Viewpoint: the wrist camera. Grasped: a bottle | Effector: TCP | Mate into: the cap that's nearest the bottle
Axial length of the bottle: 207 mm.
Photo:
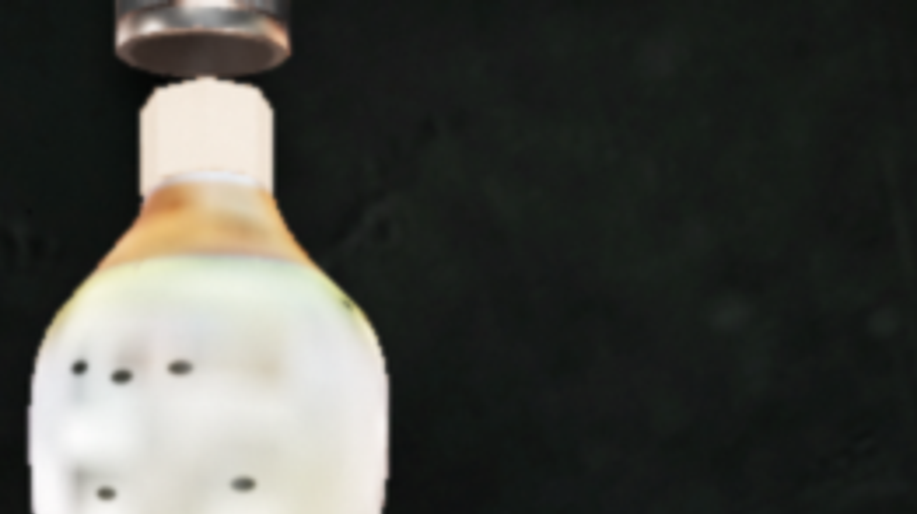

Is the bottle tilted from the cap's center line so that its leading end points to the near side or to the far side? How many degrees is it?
Far side, 14 degrees
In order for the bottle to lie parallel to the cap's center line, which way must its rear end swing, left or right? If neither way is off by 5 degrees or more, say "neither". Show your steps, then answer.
Leading end at (206, 111)
50 mm back along its center line: (207, 375)
If it were straight, that would be at (202, 374)
The difference has a component of 4.8 px right
At about 4.91 px/mm, that's 4.8 / 4.91 = 1.0 mm
Its rear end leans asin(1.0 / 50) = 1° that way, so its leading end points left
Answer: neither
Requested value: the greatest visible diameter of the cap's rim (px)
145 px
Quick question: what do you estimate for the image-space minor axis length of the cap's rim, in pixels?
41 px
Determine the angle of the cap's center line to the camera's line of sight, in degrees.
76 degrees
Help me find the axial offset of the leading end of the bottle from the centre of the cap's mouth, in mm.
8.4 mm
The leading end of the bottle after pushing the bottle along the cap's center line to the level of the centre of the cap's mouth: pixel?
(207, 62)
